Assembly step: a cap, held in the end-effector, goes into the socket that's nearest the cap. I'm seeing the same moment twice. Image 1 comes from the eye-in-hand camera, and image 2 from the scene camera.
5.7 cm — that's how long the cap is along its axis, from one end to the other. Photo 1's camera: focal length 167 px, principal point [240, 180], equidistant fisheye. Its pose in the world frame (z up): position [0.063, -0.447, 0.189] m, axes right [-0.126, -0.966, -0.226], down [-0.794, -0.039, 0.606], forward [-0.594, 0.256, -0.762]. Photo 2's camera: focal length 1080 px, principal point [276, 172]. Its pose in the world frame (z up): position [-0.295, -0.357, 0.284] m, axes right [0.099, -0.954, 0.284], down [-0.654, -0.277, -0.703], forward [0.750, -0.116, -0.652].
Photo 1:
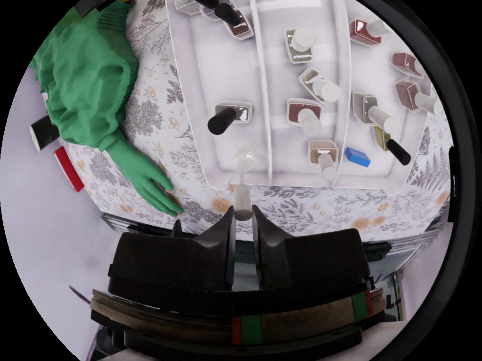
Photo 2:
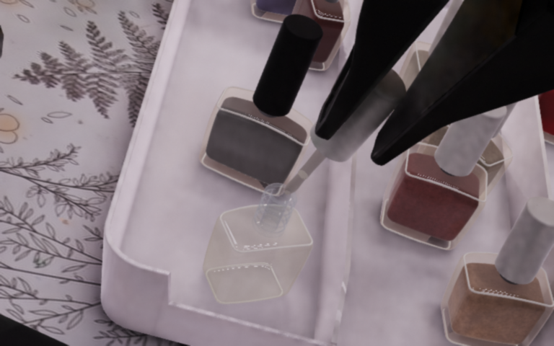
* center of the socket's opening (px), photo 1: [240, 171]
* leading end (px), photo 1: [241, 172]
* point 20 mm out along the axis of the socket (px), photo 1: [235, 183]
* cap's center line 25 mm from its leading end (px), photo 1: [242, 188]
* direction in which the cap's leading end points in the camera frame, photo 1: [-0.01, -0.63, 0.77]
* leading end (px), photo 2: [287, 192]
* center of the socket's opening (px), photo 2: [281, 194]
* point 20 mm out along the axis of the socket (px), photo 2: [299, 150]
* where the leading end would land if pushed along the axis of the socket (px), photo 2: [285, 196]
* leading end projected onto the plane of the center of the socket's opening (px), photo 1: [242, 171]
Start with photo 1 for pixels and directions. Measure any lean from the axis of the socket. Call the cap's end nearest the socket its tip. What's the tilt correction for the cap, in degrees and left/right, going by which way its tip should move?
13.4° right
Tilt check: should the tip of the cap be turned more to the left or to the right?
right
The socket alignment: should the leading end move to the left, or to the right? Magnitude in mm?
1.6 mm left
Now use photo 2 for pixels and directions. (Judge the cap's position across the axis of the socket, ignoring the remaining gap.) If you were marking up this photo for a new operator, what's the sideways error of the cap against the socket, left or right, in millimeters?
Right, 1.6 mm
